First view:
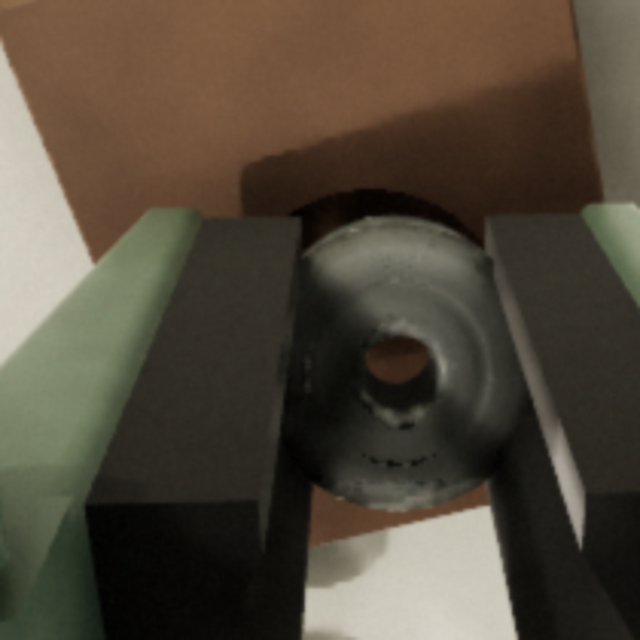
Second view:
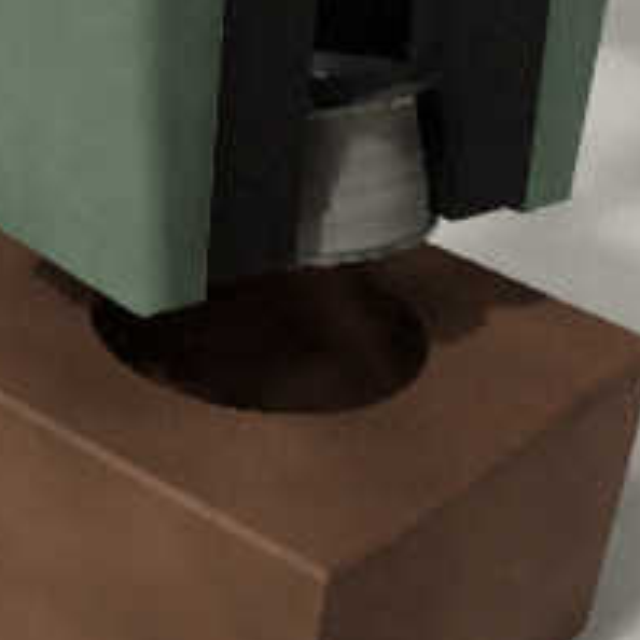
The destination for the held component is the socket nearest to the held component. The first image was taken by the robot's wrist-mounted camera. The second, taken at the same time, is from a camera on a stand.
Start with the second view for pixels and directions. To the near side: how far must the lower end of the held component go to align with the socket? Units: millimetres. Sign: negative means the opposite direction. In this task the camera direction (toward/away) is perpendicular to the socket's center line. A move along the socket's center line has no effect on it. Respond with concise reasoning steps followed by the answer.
The second view: leading end at (285, 236), socket at (259, 323)
The first view: leading end at (395, 349), socket at (371, 327)
Let g be the gap along the axis, d the offset away from the second view's camera, and s the offset to the right in the second view
s ≈ 0.8 mm
In the second view it looks 6.4 mm out along the axis: 0.88 g + 0.48 d = 6.4
In the first view it looks 1.9 mm out along the axis: 0.41 g - 0.65 d + 0.65 s = 1.9
Solving: g = 6.3 mm, d = 1.8 mm
Final answer: 1.8

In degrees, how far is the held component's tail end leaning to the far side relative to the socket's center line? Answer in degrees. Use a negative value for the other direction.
11

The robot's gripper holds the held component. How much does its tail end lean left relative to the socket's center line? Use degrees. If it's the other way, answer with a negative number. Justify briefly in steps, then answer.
Leading end at (285, 236)
10 mm back along its center line: (279, 99)
If it were straight, that would be at (305, 108)
The difference has a component of 27.5 px left
At about 14.31 px/mm, that's 27.5 / 14.31 = 1.9 mm
Its tail end leans asin(1.9 / 10) = 11° that way, so its leading end points right
Final answer: 11

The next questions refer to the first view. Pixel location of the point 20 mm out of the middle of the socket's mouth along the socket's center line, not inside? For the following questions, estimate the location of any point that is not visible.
(377, 435)

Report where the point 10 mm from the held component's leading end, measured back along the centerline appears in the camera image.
(398, 370)

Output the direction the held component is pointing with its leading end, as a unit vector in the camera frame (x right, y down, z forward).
[-0.06, -0.34, 0.94]

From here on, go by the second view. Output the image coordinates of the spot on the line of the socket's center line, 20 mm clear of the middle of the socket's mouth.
(299, 66)

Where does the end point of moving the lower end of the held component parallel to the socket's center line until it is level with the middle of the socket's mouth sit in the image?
(273, 313)

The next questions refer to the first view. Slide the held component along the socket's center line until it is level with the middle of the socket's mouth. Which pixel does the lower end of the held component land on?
(392, 318)
